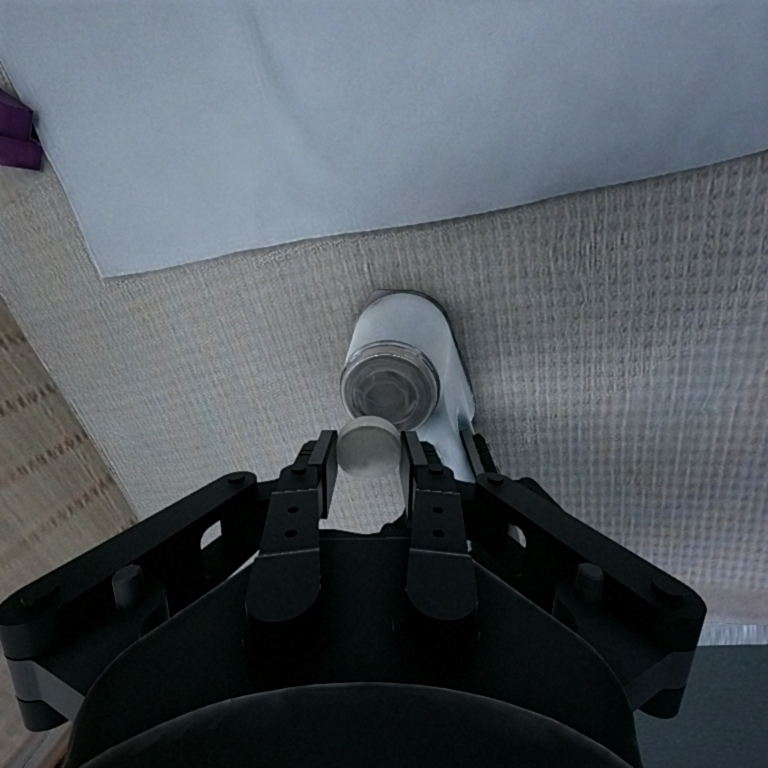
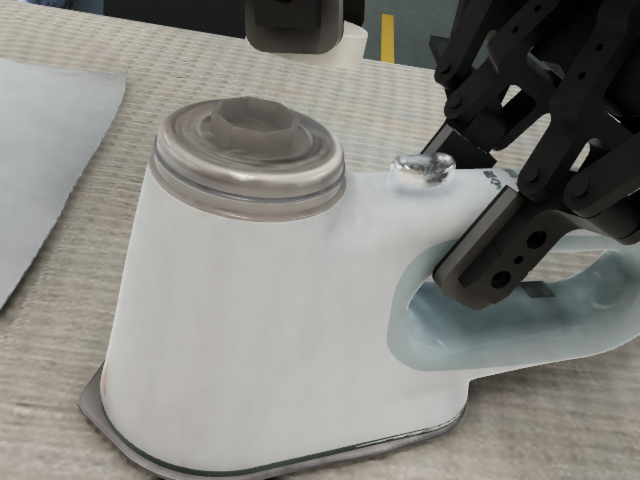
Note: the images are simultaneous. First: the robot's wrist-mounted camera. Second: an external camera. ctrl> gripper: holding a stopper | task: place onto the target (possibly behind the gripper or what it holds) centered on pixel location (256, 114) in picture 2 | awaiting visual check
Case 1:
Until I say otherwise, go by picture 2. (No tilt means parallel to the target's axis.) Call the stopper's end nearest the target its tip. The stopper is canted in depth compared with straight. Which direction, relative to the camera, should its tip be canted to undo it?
Away from the camera
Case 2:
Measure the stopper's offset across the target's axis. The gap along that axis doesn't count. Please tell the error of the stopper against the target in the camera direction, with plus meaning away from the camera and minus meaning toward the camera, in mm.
-6.9 mm
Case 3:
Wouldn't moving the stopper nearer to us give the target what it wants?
No
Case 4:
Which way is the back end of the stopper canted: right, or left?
It's canted right.
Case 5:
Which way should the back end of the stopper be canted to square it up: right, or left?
It should be canted left.
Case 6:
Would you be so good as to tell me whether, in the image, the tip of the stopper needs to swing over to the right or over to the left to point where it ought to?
It needs to swing 3° over to the right.
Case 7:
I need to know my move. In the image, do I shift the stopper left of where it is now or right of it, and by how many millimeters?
Left of it, 9.8 mm
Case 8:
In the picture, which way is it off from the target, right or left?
right
